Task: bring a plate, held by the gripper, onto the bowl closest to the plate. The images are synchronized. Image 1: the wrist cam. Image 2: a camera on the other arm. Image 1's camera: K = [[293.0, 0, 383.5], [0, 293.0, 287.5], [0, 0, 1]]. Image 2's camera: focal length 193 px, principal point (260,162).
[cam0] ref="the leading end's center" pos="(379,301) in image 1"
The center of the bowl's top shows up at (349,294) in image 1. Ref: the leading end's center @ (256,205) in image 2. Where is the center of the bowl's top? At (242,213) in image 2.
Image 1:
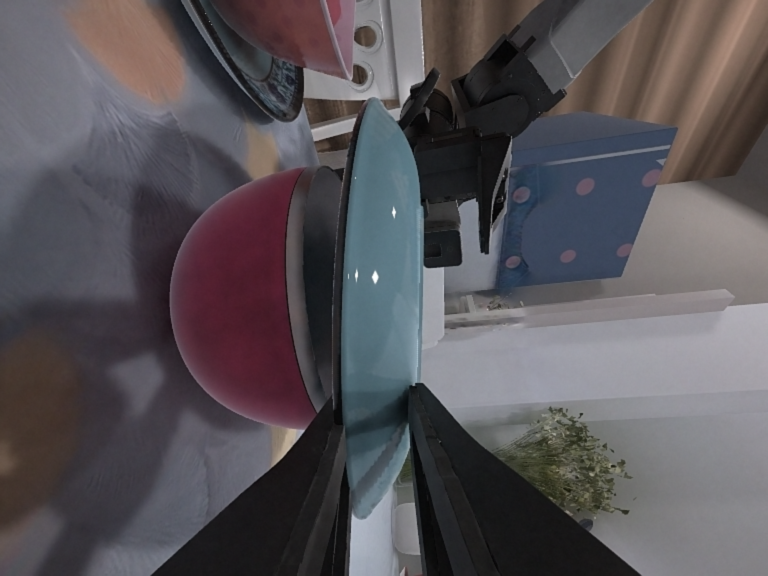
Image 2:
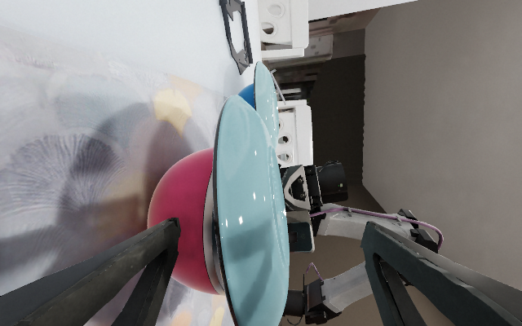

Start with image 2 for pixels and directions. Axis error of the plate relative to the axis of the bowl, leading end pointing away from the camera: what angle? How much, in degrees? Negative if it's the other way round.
-2
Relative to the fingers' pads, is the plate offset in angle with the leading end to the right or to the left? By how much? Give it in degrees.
Left, 82°
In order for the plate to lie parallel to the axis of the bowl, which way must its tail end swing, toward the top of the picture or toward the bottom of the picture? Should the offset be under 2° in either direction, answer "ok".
Down
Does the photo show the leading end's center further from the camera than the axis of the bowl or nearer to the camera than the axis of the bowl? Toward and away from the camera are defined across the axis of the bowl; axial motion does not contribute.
Nearer
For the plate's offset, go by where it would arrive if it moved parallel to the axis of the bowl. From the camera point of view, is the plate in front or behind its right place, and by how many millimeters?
In front, 6.3 mm
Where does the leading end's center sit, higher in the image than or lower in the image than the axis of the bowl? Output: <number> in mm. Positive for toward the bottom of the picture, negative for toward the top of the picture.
-7.1
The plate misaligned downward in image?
No
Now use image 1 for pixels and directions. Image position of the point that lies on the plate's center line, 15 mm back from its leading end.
(408,302)
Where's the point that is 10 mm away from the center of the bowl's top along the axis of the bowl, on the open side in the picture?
(369,292)
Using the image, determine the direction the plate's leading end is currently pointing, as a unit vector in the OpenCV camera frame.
[-0.99, -0.02, 0.11]
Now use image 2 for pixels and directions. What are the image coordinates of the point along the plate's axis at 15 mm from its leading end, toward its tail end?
(273,203)
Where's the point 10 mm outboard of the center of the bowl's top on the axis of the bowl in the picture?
(253,213)
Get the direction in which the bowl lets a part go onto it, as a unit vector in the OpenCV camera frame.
[-0.98, 0.04, 0.21]
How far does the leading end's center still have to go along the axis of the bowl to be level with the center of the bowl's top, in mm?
13.9 mm
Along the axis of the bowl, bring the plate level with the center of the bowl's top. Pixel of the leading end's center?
(240,205)
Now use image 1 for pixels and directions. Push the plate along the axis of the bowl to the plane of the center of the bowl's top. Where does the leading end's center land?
(354,304)
